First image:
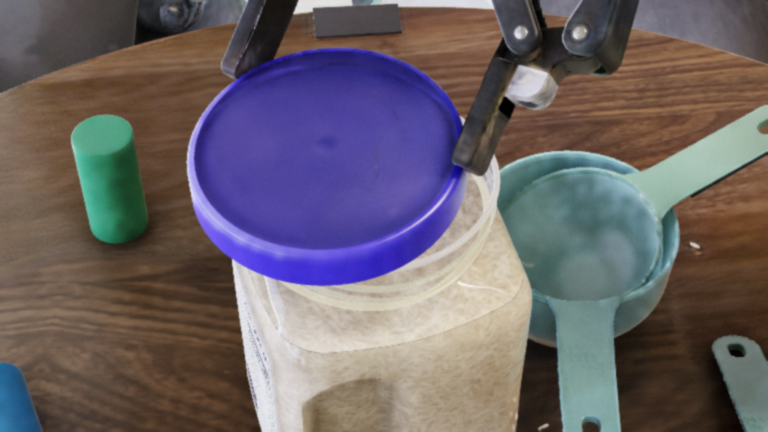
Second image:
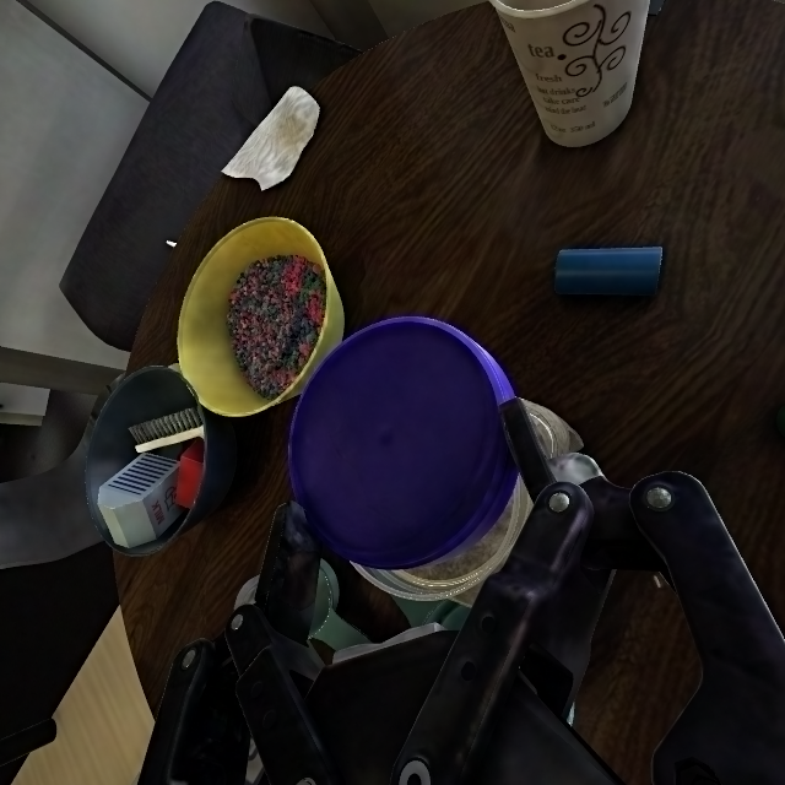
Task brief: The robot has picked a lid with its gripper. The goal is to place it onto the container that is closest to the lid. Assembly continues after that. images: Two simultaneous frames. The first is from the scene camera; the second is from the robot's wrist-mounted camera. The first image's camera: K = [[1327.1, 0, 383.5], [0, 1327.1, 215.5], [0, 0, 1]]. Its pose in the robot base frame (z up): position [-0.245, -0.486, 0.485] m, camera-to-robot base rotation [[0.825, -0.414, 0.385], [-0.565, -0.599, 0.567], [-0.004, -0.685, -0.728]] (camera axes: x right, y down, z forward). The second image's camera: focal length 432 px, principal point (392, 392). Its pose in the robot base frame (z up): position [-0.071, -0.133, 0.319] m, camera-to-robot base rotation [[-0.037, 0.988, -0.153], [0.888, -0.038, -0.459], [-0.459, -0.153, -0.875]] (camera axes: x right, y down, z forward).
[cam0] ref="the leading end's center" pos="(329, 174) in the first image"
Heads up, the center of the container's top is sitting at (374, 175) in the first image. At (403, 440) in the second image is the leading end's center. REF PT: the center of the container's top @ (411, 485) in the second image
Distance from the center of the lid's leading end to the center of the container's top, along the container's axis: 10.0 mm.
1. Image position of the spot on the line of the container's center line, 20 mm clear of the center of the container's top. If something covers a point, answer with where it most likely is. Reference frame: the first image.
(374, 133)
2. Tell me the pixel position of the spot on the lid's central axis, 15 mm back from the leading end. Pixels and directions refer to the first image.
(325, 145)
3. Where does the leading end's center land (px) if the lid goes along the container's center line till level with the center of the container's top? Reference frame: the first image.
(330, 194)
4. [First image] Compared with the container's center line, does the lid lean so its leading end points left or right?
right
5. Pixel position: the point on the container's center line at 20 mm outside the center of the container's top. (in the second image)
(388, 487)
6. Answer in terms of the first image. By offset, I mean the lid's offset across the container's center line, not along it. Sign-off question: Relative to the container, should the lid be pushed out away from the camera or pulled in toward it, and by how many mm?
Out away from the camera, 9.1 mm
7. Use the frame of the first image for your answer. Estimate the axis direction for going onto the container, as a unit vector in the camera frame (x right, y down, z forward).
[0.00, 0.69, 0.73]
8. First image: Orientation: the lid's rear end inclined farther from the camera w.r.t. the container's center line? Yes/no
no
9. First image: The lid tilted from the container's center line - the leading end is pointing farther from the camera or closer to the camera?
farther
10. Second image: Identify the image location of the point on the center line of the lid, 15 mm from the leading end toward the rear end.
(384, 434)
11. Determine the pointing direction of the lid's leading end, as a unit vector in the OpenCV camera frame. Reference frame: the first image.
[0.06, 0.62, 0.79]
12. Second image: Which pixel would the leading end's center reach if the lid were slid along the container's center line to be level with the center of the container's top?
(414, 441)
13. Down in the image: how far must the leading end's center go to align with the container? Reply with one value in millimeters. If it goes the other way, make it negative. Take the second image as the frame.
18.2
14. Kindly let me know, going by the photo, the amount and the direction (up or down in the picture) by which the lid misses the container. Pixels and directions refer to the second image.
Up, 18.2 mm
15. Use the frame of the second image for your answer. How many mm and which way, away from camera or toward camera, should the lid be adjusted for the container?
1.1 mm away from the camera.
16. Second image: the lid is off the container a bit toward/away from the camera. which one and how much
toward, 1.1 mm
